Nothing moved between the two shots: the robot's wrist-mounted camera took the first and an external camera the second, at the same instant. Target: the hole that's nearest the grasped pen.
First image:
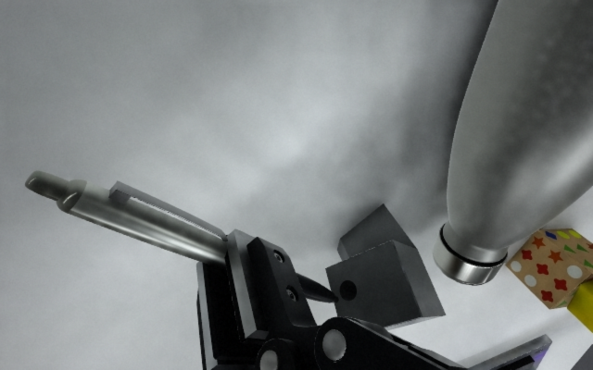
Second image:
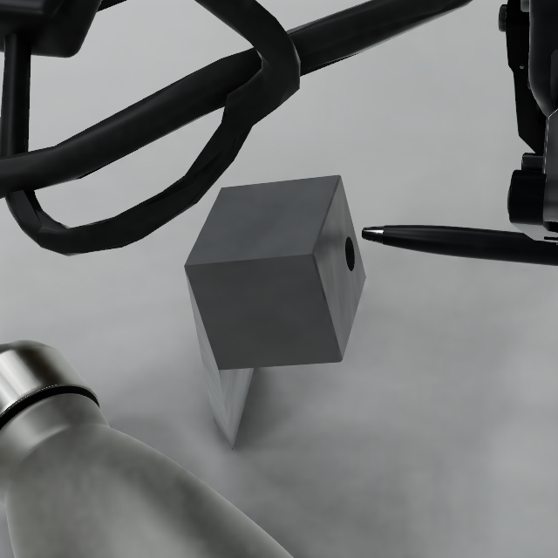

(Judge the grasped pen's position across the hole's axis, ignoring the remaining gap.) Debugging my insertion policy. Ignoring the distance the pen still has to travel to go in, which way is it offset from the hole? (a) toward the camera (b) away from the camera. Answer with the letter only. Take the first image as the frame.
b
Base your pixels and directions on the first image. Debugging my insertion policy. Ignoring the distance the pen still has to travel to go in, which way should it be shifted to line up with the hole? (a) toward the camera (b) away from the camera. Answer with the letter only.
a
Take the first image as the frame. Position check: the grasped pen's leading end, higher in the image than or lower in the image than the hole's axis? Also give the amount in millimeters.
lower, 4.8 mm
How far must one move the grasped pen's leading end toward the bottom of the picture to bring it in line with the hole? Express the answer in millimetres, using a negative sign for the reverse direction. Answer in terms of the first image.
-4.8
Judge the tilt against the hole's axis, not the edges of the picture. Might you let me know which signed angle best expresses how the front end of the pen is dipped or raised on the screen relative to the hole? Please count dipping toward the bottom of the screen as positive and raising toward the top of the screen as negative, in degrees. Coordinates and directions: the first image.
+10°
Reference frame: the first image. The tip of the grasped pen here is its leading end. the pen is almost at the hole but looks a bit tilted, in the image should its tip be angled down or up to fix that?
its tip should be angled up.
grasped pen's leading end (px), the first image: [336, 299]
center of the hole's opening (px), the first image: [348, 290]
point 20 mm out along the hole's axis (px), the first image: [326, 289]
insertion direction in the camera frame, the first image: [0.64, 0.29, 0.71]
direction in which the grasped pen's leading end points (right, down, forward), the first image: [0.59, 0.46, 0.66]
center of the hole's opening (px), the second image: [350, 253]
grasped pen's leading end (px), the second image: [362, 232]
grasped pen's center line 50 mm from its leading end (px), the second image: [529, 248]
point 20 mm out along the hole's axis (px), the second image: [415, 247]
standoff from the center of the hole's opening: 3.5 mm
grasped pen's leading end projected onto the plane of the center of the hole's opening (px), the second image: [351, 233]
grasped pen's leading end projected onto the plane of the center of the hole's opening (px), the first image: [339, 299]
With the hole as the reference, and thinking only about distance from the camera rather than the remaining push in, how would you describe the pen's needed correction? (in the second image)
Closer to the camera
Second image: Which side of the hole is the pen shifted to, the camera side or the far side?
The far side, 3.8 mm.
